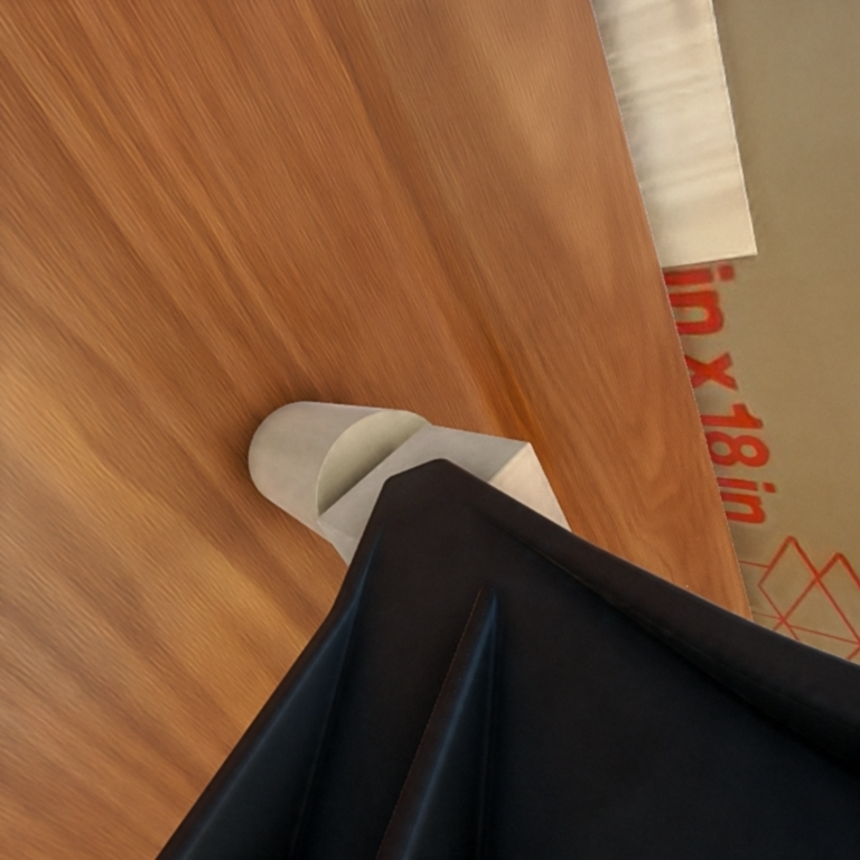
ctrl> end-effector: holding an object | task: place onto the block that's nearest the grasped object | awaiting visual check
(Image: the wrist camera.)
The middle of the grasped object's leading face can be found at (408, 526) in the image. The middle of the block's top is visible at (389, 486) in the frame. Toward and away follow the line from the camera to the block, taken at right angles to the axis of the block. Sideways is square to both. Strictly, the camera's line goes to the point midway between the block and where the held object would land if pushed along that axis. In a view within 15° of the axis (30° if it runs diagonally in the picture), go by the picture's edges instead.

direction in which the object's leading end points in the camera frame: [-0.60, -0.13, 0.79]
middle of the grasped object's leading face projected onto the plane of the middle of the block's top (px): (389, 514)
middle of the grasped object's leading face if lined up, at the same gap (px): (408, 497)

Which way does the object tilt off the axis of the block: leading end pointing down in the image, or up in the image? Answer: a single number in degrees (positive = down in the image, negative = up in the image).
4.7

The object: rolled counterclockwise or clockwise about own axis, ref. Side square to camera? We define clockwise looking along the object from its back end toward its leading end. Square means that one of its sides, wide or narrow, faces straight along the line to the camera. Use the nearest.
clockwise

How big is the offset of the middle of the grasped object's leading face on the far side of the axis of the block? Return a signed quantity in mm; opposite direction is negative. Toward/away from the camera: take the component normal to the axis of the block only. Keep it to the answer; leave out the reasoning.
3.6

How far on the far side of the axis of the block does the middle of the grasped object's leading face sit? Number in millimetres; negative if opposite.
3.6

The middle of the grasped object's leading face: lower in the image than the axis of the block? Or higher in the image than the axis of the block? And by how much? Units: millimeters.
lower, 4.9 mm

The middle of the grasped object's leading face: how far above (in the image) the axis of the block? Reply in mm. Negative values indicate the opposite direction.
-4.9
